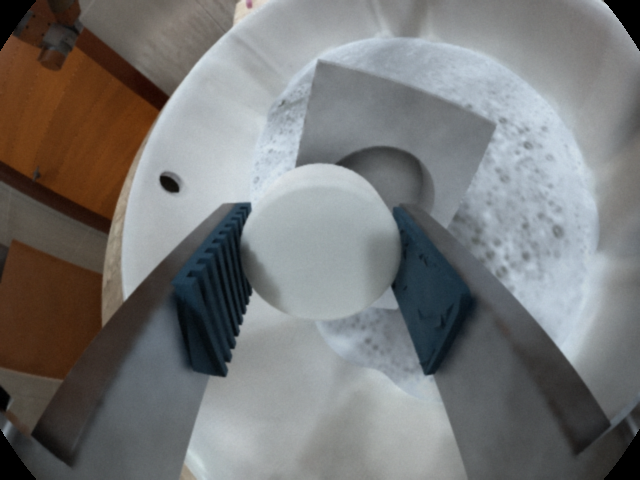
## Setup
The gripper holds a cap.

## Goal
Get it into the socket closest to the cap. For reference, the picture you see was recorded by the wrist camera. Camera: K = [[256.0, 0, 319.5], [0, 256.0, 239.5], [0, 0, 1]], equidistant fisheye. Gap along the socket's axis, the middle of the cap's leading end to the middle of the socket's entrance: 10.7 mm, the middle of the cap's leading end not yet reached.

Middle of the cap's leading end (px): (320, 228)
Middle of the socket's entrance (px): (378, 203)
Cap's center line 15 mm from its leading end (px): (320, 251)
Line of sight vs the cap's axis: 23 degrees
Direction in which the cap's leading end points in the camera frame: [0.00, -0.43, 0.90]
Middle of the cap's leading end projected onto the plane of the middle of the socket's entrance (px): (321, 210)
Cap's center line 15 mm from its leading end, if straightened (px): (320, 261)

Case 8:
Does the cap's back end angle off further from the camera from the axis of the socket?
No

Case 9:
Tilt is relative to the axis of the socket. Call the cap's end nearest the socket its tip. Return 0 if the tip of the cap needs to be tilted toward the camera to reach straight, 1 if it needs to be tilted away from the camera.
0

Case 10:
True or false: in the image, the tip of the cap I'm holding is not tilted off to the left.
False

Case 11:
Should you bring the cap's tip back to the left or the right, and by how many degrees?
The right, 3°

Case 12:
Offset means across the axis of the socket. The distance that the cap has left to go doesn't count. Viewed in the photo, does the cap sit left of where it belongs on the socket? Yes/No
Yes

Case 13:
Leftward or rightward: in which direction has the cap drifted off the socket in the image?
Leftward
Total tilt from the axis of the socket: 13 degrees
